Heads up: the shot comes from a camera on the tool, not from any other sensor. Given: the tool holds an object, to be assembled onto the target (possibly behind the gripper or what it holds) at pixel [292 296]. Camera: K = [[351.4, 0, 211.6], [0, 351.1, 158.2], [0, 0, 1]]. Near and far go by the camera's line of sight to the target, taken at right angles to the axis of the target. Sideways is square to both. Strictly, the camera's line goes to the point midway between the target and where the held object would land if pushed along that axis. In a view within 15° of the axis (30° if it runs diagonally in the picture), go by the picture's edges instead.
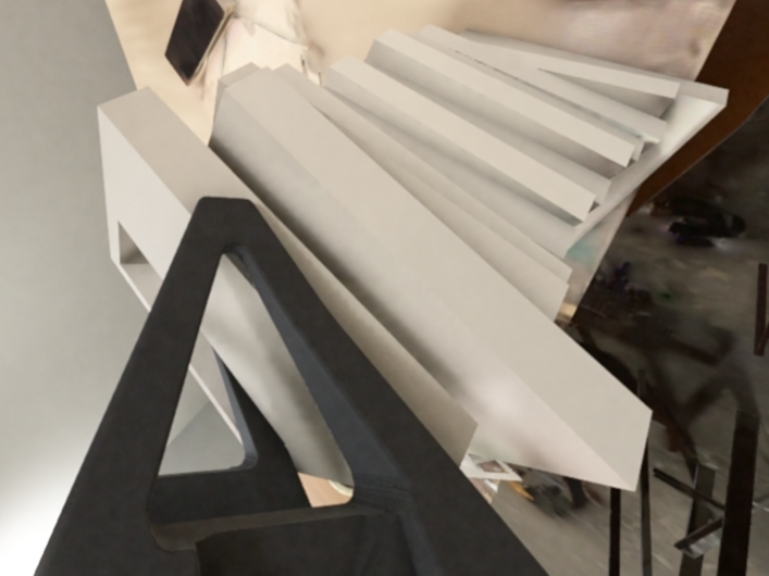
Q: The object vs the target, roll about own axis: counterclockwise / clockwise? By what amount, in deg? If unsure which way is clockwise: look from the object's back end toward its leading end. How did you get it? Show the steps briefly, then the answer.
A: Across its leading end, its midline runs from (142, 184) to (340, 426)
Matched to the target, that would run from (142, 180) to (335, 426)
So it's rolled about 4° counterclockwise
Final answer: Counterclockwise, 4°

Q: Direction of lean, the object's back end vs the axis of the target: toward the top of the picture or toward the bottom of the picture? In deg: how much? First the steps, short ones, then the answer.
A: Leading end at (226, 287)
10 mm back along its center line: (208, 303)
If it were straight, that would be at (207, 304)
The difference has a component of 0.3 px toward the top of the picture
At about 2.68 px/mm, that's 0.3 / 2.68 = 0.1 mm
Its back end leans asin(0.1 / 10) = 1° that way, so its leading end points toward the bottom of the picture
Final answer: Up, 1°

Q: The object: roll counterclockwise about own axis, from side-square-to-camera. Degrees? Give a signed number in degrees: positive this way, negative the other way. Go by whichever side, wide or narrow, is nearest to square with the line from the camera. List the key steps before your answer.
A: Across its leading end, its midline runs from (142, 184) to (340, 426)
Square to the camera, that would run from (142, 178) to (333, 425)
So it's rolled about 5° counterclockwise
Final answer: 5

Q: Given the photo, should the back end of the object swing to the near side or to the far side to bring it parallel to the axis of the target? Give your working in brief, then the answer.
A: If it were straight, the object would be seen about 73° from end-on
It's seen about 69° from end-on
Its back end leans 73 - 69 = 4° to the near side, so its leading end points to the far side
Final answer: Far side

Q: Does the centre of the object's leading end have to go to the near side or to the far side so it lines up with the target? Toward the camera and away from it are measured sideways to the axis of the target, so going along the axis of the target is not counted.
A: Near side

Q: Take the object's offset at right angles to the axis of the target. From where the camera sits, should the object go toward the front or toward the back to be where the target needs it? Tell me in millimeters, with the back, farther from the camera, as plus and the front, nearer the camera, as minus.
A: -8.9 mm

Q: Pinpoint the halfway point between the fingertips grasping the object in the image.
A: (208, 247)

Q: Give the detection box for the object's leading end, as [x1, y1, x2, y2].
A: [138, 85, 478, 427]

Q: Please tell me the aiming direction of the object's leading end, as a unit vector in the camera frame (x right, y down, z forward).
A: [0.74, -0.43, 0.52]

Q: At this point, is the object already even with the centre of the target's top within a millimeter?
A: No

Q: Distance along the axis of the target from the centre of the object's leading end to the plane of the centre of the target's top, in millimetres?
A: 15.1 mm

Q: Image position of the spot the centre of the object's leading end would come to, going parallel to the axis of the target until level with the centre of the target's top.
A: (252, 264)
